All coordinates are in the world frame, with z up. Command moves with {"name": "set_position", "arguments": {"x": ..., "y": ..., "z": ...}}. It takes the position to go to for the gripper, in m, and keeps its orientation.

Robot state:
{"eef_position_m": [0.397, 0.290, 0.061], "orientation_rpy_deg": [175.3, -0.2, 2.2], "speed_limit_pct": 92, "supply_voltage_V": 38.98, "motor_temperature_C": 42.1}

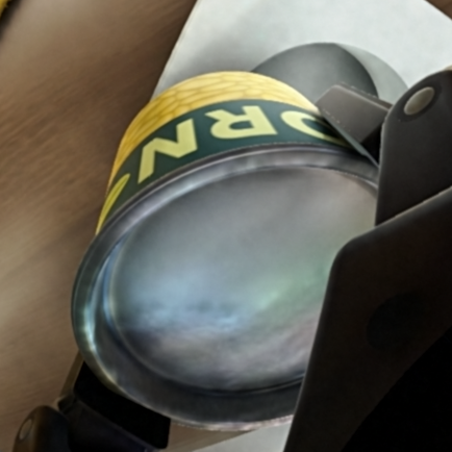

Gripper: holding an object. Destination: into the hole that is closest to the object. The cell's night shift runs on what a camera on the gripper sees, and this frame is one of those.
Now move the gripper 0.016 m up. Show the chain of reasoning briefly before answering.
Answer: Now at [0.397, 0.290, 0.061]
Move by [0.000, 0.000, 0.016]
x: 0.397 + 0.000 = 0.397
y: 0.290 + 0.000 = 0.290
z: 0.061 + 0.016 = 0.077
Answer: {"name": "set_position", "arguments": {"x": 0.397, "y": 0.290, "z": 0.077}}
